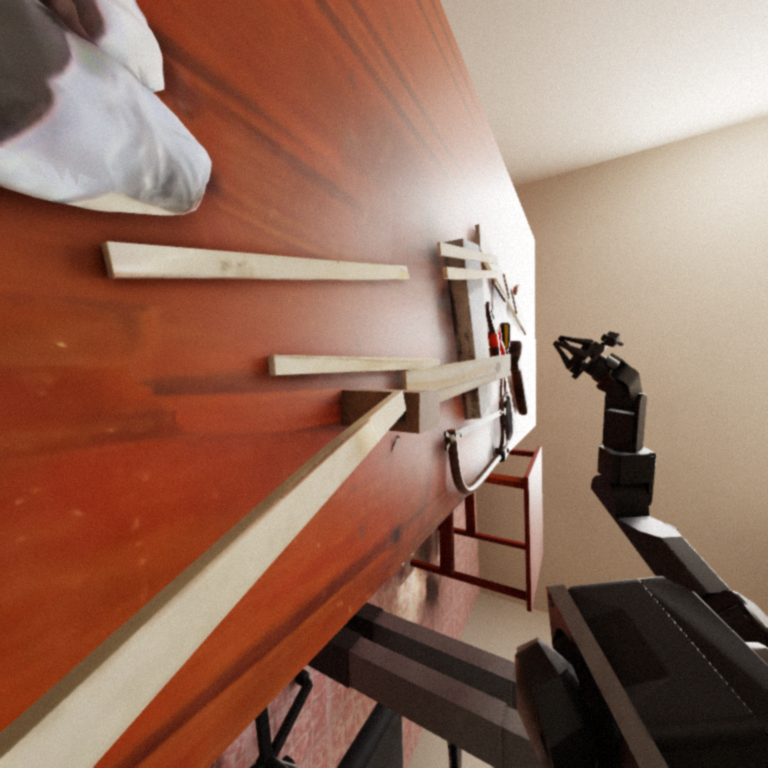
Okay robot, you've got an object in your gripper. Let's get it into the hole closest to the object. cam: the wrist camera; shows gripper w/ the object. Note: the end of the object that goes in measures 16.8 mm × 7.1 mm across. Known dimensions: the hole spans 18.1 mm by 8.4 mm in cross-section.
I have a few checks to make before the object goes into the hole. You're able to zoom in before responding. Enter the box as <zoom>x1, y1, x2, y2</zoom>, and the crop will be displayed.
<zoom>340, 360, 440, 460</zoom>
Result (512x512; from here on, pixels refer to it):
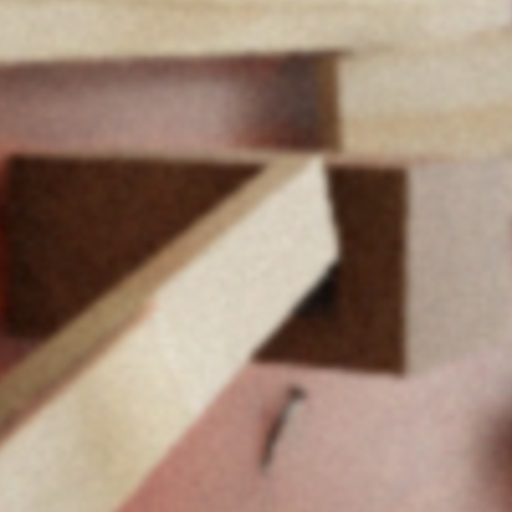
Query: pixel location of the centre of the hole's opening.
(313, 261)
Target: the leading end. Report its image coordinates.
(311, 205)
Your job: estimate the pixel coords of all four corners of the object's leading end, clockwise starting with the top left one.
(282, 153), (323, 150), (340, 256), (300, 258)
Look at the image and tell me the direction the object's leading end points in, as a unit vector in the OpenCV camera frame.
[0.37, -0.28, 0.89]
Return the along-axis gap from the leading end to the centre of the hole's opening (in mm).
15.0
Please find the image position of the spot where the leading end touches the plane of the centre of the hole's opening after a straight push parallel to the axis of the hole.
(357, 199)
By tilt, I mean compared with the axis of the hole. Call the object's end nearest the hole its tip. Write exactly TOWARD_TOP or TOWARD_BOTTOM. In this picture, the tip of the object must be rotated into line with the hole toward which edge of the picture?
TOWARD_BOTTOM
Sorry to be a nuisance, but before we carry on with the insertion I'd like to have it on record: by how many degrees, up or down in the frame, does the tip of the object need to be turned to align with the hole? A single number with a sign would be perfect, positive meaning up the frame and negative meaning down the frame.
-16.5°
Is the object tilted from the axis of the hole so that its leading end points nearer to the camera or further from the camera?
Further
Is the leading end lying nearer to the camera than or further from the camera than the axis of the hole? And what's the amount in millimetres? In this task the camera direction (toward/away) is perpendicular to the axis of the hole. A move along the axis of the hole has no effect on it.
9.3 mm nearer
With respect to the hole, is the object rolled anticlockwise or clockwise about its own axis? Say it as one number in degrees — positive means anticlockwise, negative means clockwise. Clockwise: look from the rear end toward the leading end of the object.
3.6
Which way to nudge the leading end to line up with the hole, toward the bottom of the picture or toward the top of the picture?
Down
